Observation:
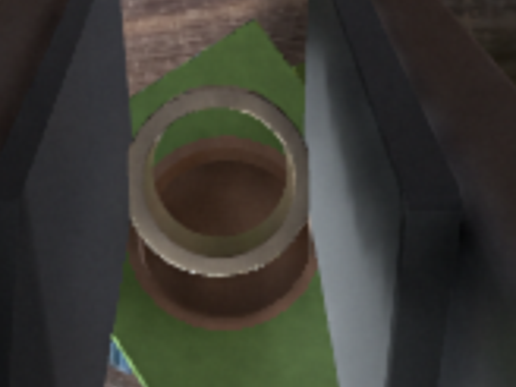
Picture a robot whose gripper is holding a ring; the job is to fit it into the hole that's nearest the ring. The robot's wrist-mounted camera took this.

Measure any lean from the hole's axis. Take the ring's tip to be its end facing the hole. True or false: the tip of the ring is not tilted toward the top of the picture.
False

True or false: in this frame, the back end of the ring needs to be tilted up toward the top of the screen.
True

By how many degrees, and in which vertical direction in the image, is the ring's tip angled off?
24° up

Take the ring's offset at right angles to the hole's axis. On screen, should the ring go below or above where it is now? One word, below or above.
below

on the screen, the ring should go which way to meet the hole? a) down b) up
a

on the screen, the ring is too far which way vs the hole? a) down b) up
b
